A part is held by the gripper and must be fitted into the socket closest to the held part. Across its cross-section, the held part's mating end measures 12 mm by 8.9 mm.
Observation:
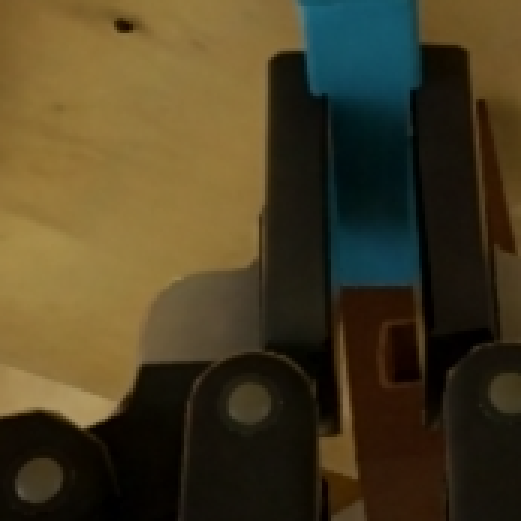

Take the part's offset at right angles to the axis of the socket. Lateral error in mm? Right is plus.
-5.0 mm
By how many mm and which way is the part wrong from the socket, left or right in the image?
5.0 mm left
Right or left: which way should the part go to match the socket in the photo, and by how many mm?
Right, 5.0 mm
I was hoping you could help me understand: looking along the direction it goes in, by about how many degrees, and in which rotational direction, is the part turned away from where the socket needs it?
6° clockwise
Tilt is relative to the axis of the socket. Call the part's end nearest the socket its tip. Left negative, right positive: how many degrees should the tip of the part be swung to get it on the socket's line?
2°
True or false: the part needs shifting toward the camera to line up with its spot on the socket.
False
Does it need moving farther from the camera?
Yes.
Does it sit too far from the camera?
No.
